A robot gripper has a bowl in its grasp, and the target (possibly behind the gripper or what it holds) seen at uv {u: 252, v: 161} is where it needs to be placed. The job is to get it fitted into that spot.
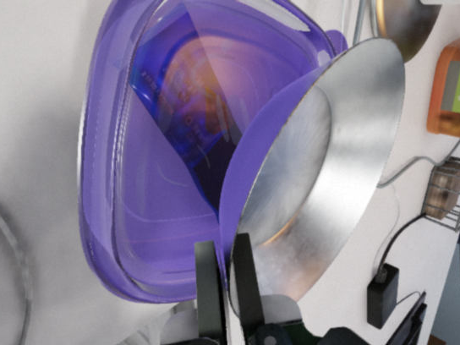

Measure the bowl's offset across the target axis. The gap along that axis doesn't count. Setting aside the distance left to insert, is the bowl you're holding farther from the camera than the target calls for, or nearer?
Nearer
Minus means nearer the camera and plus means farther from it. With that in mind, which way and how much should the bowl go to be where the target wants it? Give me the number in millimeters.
+7 mm
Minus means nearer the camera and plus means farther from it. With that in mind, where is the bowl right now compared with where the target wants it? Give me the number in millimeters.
-7 mm
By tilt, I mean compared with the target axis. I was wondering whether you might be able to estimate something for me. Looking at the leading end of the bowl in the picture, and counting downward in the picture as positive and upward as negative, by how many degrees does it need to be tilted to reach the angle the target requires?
+6.7°
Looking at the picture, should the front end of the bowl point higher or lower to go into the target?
lower
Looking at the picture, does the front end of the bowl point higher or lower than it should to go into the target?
higher
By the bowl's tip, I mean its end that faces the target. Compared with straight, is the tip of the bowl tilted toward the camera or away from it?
The tip is tilted 7.5° toward the camera.
